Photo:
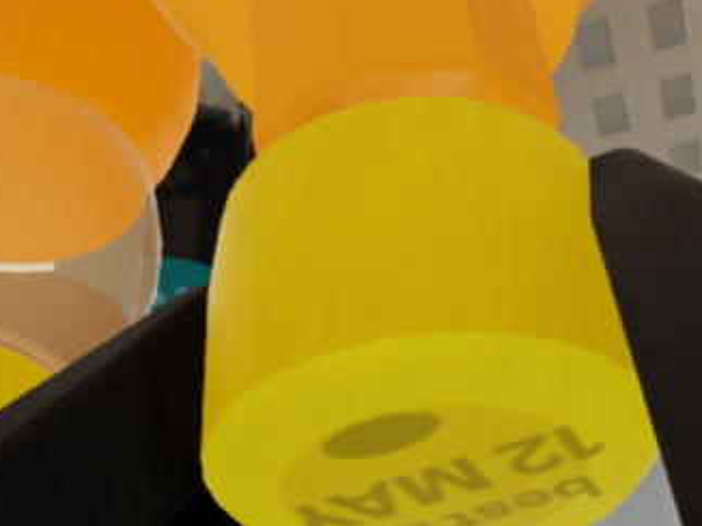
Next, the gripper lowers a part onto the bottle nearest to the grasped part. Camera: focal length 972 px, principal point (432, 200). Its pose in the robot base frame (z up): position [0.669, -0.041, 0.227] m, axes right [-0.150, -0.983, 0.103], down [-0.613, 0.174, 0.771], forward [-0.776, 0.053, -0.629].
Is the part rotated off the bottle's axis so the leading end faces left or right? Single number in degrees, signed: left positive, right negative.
-1
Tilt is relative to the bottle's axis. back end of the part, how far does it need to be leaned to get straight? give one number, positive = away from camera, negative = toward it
+3°
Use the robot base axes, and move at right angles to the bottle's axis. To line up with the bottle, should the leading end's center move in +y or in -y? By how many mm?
-y, 0.3 mm
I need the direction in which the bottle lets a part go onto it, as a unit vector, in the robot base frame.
[0.00, 0.00, -1.00]
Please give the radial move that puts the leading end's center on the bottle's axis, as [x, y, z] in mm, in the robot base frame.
[2.6, -0.3, 0.0]
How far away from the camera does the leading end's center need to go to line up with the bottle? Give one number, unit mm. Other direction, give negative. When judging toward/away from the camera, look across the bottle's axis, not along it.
-2.6
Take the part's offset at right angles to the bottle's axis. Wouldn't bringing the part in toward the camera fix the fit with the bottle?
Yes
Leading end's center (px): (415, 240)
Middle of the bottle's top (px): (408, 168)
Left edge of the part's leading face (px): (223, 260)
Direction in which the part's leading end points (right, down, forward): [-0.08, -0.73, 0.67]
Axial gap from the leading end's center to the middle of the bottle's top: 4.6 mm
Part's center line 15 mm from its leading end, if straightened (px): (437, 431)
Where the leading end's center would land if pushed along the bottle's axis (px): (409, 191)
